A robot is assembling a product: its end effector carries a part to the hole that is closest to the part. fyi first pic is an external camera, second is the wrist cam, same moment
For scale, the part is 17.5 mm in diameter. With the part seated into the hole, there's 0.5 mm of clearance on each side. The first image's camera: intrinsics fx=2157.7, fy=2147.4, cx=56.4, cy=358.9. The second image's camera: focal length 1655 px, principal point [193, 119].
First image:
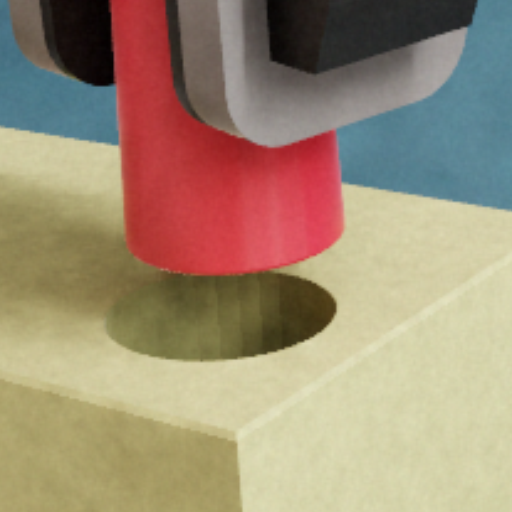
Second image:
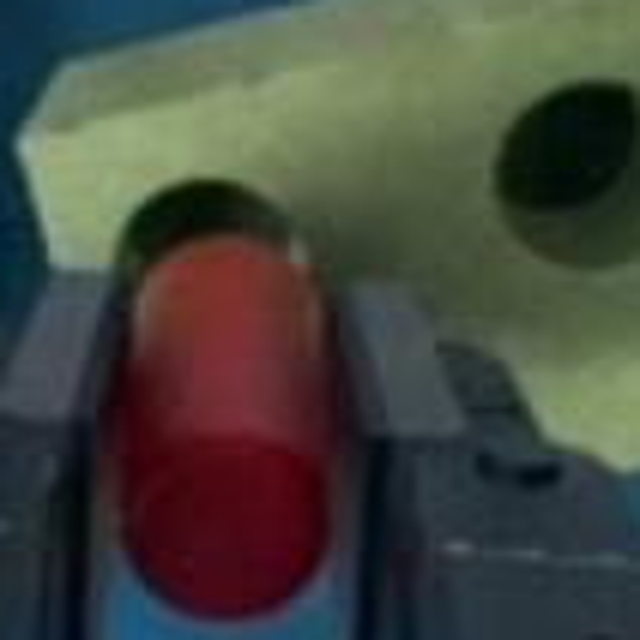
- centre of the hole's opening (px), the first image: [219, 313]
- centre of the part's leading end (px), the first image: [235, 235]
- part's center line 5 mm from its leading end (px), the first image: [230, 176]
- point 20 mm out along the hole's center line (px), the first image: [200, 72]
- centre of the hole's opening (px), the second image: [207, 271]
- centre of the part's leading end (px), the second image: [226, 324]
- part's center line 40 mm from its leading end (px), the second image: [224, 511]
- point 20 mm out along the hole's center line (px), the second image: [203, 343]
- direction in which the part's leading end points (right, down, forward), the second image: [0.02, -0.20, 0.98]
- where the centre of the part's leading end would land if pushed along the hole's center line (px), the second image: [227, 306]
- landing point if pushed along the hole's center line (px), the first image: [239, 294]
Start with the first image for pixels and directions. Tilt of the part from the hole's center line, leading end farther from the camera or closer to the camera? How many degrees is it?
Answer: 0°
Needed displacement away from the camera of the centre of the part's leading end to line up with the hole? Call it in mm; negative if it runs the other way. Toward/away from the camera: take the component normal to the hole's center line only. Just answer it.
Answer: -3.6
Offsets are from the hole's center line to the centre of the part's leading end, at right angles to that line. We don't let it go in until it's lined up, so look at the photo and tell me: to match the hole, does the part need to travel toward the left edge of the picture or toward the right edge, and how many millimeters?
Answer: Toward the left edge, 1.7 mm
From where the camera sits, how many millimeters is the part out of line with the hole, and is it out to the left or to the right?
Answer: 1.7 mm, to the right
